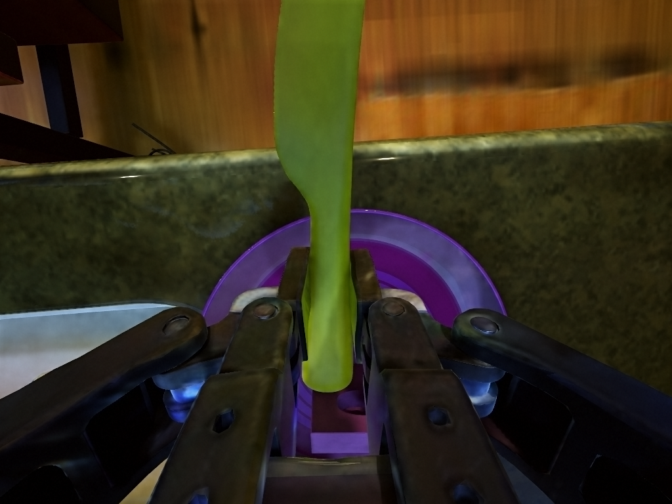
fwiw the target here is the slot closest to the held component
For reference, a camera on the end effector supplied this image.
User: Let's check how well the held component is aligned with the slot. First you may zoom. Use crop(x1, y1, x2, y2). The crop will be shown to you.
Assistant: crop(220, 200, 470, 450)
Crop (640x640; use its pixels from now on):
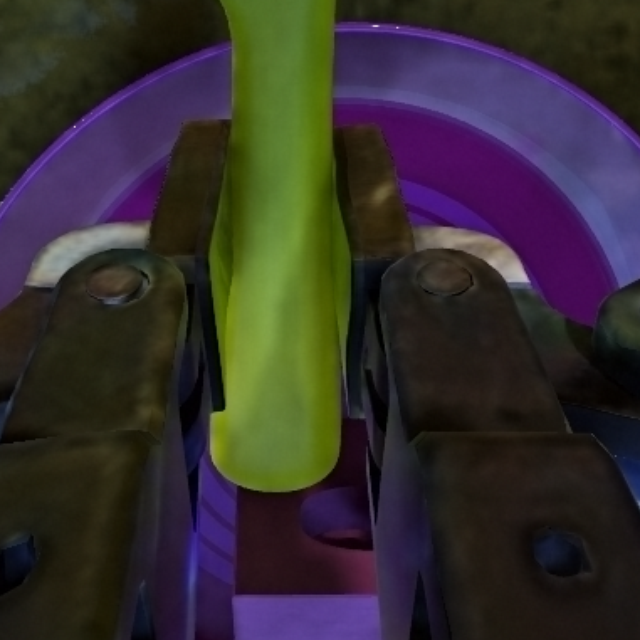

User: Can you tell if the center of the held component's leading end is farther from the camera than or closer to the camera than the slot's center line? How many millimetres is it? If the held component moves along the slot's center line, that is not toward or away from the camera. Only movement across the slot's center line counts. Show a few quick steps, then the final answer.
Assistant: Leading end at (274, 484), slot at (367, 517)
Gap along the axis ≈ 4.3 mm
Pushed straight in, it lands at (274, 494)
Its miss has a component of 5.5 px farther from the camera
Scale that way ≈ 5.47 px/mm
Offset = 5.5 / 5.47 = 1.0 mm
Final answer: 1.0 mm farther

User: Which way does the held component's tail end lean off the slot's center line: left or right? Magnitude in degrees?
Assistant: 2° left

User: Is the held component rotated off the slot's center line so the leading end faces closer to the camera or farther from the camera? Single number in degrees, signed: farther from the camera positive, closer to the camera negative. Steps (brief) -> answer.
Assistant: If it were straight, the held component would be seen about 24° from end-on
It's seen about 35° from end-on
Its tail end leans 35 - 24 = 11° farther from the camera, so its leading end points closer to the camera
Final answer: -11

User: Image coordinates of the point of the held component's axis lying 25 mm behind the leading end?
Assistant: (277, 390)

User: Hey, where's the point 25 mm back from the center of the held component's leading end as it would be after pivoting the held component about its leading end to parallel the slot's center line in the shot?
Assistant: (277, 414)
